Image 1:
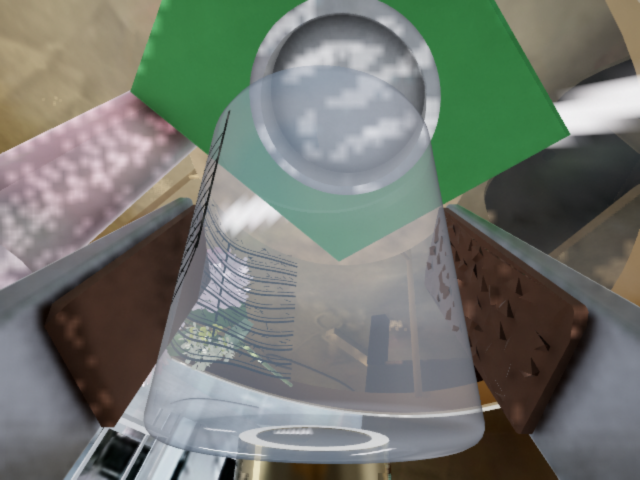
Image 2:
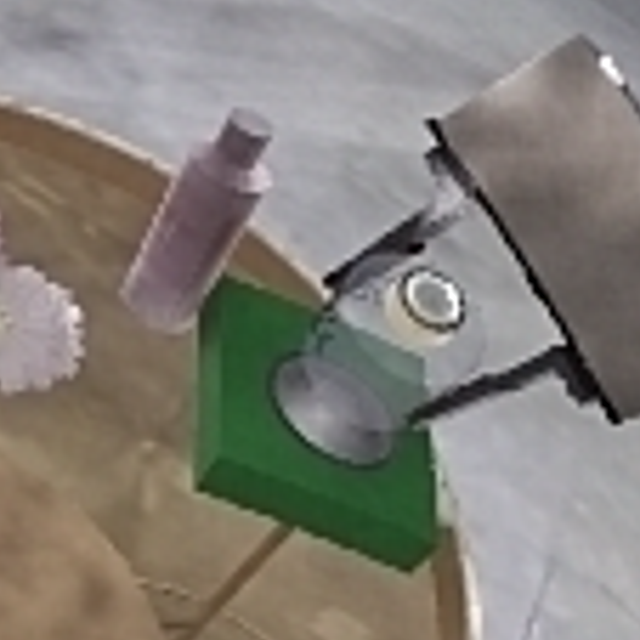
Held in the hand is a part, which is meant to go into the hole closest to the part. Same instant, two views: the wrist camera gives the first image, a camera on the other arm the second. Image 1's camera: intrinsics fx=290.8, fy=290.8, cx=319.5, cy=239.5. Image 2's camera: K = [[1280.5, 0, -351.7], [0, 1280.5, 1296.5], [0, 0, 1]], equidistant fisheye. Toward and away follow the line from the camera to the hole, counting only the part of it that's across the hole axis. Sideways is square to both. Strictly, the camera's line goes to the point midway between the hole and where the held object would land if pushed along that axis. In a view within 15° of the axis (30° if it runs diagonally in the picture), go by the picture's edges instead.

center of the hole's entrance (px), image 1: (339, 116)
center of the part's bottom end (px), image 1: (321, 159)
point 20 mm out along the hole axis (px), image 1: (330, 137)
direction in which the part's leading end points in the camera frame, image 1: [0.02, -0.90, 0.44]
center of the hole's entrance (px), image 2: (335, 409)
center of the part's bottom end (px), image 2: (365, 370)
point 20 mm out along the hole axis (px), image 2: (352, 387)
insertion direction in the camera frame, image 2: [0.00, -0.01, 1.00]
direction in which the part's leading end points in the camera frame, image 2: [0.20, -0.34, 0.92]
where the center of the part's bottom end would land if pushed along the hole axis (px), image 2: (334, 409)
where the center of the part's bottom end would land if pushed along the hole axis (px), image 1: (339, 117)

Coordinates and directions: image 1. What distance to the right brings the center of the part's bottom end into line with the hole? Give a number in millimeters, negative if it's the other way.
-0.3

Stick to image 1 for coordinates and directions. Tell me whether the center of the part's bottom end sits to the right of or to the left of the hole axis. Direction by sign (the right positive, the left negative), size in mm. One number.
0.3

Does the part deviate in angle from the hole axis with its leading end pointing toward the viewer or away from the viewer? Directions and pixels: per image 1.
toward

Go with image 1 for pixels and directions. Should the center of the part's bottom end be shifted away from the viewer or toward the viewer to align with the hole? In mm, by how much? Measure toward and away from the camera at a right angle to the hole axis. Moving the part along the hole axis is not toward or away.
toward, 0.6 mm

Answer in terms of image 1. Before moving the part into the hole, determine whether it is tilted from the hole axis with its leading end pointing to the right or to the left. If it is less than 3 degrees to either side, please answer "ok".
left

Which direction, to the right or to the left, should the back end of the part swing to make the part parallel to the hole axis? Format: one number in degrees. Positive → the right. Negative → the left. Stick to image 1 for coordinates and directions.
-17
